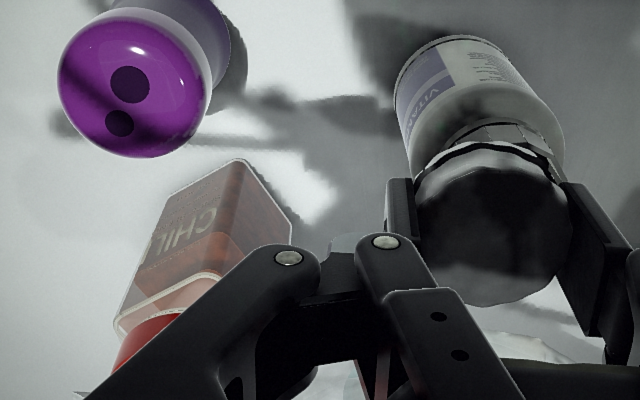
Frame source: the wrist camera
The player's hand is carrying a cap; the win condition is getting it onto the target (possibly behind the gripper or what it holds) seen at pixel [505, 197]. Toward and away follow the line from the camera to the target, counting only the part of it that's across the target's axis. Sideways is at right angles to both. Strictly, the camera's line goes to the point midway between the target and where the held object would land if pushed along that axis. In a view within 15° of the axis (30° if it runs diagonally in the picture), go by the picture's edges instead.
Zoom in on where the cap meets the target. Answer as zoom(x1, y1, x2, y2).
zoom(280, 10, 640, 370)
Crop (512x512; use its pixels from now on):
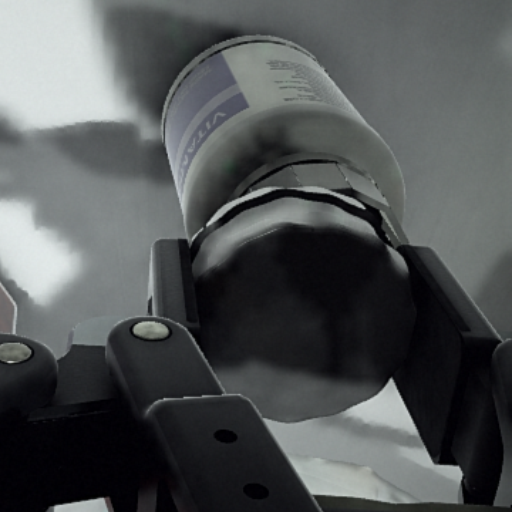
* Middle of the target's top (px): [320, 266]
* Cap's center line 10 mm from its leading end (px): [295, 314]
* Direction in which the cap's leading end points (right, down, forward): [0.06, -0.43, 0.90]
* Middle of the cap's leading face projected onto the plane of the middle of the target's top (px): [272, 256]
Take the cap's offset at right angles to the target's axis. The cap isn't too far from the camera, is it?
No, it isn't.
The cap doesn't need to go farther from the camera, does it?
Yes, it does.
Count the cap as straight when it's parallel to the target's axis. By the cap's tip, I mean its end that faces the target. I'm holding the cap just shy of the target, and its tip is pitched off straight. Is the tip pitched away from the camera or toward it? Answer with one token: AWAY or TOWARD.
AWAY
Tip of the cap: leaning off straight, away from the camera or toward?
Away
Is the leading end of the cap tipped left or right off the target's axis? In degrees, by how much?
Right, 1 deg
